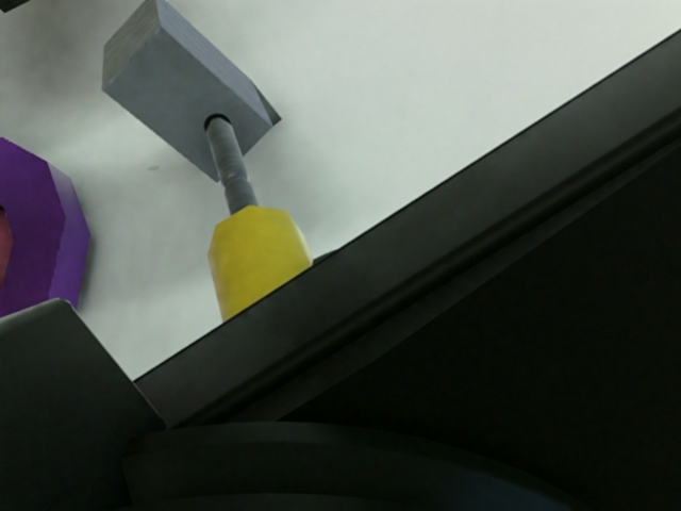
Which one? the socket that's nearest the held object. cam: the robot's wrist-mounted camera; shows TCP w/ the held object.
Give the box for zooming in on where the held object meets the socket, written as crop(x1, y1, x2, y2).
crop(130, 30, 350, 250)
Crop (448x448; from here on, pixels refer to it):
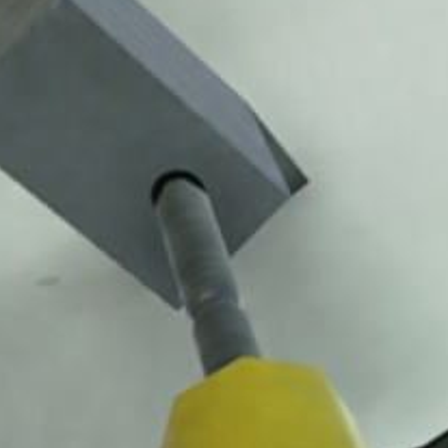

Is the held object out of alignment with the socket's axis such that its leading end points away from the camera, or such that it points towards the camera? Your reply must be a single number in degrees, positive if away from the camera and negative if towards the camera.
-8

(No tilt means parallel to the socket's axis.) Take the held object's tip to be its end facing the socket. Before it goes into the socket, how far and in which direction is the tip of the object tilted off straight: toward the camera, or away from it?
8° toward the camera

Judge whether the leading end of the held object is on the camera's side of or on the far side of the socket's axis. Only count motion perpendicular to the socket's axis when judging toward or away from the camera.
Camera's side

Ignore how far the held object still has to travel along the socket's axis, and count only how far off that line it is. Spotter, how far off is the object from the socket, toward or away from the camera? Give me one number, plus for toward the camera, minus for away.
+7.5 mm

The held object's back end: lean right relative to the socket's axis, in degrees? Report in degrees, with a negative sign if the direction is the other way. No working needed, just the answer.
0
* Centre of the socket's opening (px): [178, 196]
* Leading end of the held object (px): [177, 191]
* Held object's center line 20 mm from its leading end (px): [206, 281]
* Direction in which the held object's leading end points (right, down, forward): [-0.27, -0.60, 0.75]
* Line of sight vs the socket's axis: 21°
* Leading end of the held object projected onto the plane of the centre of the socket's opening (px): [161, 140]
